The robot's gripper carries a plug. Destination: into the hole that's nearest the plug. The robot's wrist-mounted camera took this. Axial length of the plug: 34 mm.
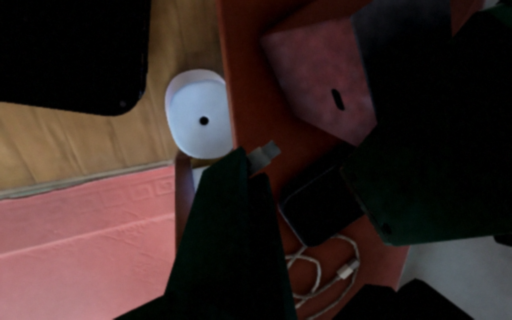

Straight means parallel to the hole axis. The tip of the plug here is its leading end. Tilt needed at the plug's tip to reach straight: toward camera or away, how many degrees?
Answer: Away, 13°
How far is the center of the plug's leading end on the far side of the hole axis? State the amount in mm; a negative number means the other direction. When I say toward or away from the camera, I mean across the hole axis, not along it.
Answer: +4.5
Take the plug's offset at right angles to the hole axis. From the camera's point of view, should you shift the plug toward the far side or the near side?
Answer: The near side
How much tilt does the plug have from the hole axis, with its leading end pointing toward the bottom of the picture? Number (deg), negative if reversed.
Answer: -1
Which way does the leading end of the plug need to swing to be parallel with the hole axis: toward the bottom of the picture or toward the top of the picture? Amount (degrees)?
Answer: down, 1°
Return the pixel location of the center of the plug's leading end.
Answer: (277, 146)
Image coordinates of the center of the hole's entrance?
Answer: (337, 99)
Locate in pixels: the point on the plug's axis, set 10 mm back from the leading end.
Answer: (260, 157)
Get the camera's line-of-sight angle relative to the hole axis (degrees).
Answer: 64°
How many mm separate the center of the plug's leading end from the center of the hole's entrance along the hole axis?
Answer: 35.3 mm
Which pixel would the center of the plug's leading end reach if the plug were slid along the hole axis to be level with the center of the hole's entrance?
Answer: (336, 105)
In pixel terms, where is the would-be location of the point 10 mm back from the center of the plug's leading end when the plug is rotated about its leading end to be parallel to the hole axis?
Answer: (260, 157)
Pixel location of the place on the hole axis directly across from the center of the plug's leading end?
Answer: (276, 142)
